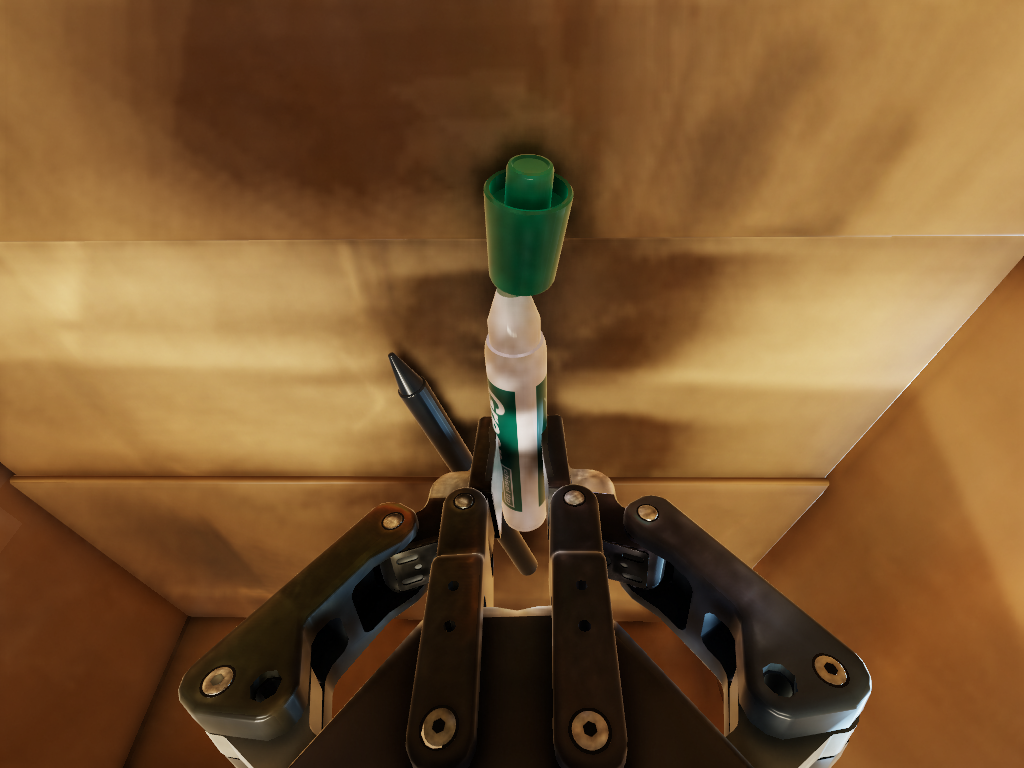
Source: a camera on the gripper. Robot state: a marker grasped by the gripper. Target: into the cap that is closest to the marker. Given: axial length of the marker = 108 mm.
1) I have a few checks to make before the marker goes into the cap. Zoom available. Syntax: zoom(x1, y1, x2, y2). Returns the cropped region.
zoom(400, 230, 620, 450)
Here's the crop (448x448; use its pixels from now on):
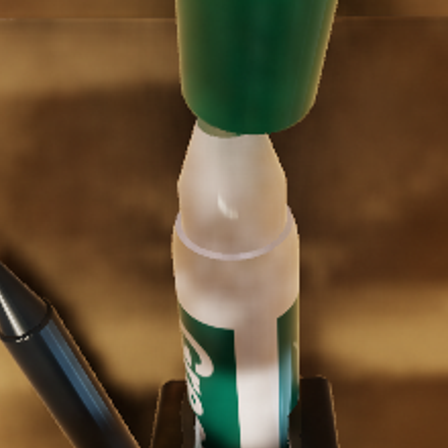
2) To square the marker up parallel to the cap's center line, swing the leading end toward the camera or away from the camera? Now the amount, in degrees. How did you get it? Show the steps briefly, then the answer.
Leading end at (228,119)
50 mm back along its center line: (243,382)
If it were straight, that would be at (213,361)
The difference has a component of 20.7 px toward the camera
At about 4.95 px/mm, that's 20.7 / 4.95 = 4.2 mm
Its rear end leans asin(4.2 / 50) = 5° that way, so its leading end points away from the camera
So: toward, 5°
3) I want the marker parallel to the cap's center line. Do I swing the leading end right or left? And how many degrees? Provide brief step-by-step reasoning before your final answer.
Leading end at (228,119)
50 mm back along its center line: (243,382)
If it were straight, that would be at (213,361)
The difference has a component of 31.4 px right
At about 6.2 px/mm, that's 31.4 / 6.2 = 5.1 mm
Its rear end leans asin(5.1 / 50) = 6° that way, so its leading end points left
So: right, 6°
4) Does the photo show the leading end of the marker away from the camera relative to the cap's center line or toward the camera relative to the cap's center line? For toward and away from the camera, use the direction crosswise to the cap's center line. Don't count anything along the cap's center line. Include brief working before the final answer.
Leading end at (228,119), cap at (248,92)
Gap along the axis ≈ 5.5 mm
Pushed straight in, it lands at (230,84)
Its miss has a component of 7.1 px away from the camera
Scale that way ≈ 5.1 px/mm
Offset = 7.1 / 5.1 = 1.4 mm
So: away
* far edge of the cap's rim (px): (250,56)
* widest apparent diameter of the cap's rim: 121 px
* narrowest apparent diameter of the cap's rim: 75 px
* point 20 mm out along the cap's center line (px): (239,211)
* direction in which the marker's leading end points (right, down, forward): [-0.05, -0.71, -0.70]
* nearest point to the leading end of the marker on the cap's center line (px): (245,127)
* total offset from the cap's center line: 2.7 mm
